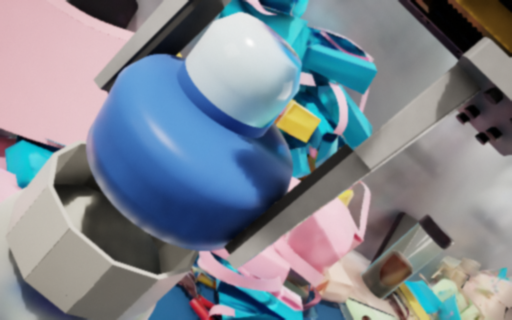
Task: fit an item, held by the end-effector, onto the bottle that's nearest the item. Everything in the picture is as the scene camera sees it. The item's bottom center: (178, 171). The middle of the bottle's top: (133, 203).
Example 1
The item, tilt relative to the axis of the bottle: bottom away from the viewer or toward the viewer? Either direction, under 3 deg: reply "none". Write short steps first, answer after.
If it were straight, the item would be seen about 64° from end-on
It's seen about 54° from end-on
Its upper end leans 64 - 54 = 10° toward the viewer, so its bottom points away from the viewer
Answer: Away
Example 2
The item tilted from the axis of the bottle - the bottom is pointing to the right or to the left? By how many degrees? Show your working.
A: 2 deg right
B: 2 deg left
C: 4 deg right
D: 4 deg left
Bottom at (178, 171)
50 mm back along its center line: (271, 53)
If it were straight, that would be at (285, 58)
The difference has a component of 13.0 px to the left
At about 3.6 px/mm, that's 13.0 / 3.6 = 3.6 mm
Its upper end leans asin(3.6 / 50) = 4° that way, so its bottom points to the right
Answer: C
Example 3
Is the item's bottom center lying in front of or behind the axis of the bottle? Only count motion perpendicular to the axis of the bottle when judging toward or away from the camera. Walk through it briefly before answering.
Bottom at (178, 171), bottle at (133, 203)
Gap along the axis ≈ 13.0 mm
Pushed straight on, it lands at (153, 197)
Its miss has a component of 18.1 px away from the viewer
Scale that way ≈ 1.68 px/mm
Offset = 18.1 / 1.68 = 10.8 mm
Answer: Behind
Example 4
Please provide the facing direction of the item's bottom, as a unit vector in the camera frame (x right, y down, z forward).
[-0.59, 0.65, 0.48]
